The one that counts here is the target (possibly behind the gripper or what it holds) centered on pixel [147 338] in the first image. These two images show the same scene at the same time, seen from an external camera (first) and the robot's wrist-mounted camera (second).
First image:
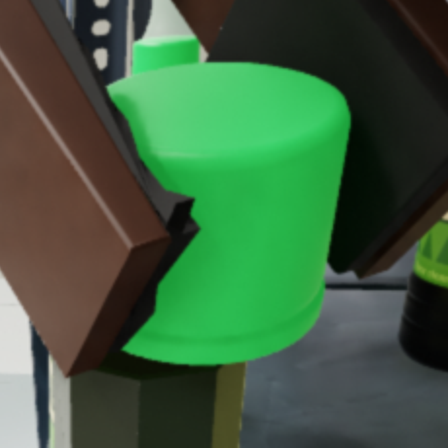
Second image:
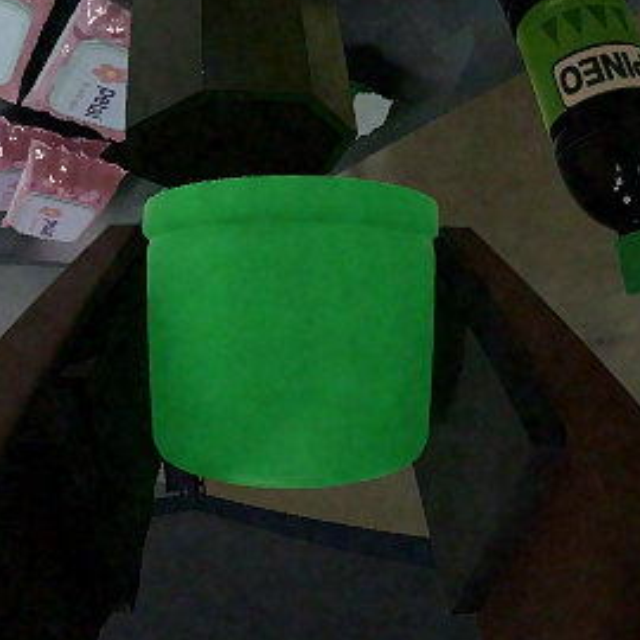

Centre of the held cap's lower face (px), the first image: (191, 295)
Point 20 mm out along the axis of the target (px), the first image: (153, 188)
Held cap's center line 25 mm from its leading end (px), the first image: (210, 103)
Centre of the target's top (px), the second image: (239, 153)
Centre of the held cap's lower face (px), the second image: (290, 208)
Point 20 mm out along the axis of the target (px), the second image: (254, 346)
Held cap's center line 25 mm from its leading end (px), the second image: (290, 446)
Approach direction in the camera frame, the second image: [-0.10, -0.97, 0.21]
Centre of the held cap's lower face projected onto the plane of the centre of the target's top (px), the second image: (285, 158)
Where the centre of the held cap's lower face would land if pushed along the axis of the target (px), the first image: (189, 337)
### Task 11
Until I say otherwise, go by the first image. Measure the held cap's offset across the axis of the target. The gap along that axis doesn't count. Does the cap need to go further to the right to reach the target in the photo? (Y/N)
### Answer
N
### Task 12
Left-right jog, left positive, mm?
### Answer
5.3 mm
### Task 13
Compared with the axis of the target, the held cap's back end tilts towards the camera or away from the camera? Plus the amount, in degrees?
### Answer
Towards, 12°
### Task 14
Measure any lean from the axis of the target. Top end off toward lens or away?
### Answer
toward
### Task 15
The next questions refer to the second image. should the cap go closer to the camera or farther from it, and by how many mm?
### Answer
closer to the camera, 2.3 mm
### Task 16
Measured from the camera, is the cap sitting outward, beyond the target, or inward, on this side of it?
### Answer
Outward
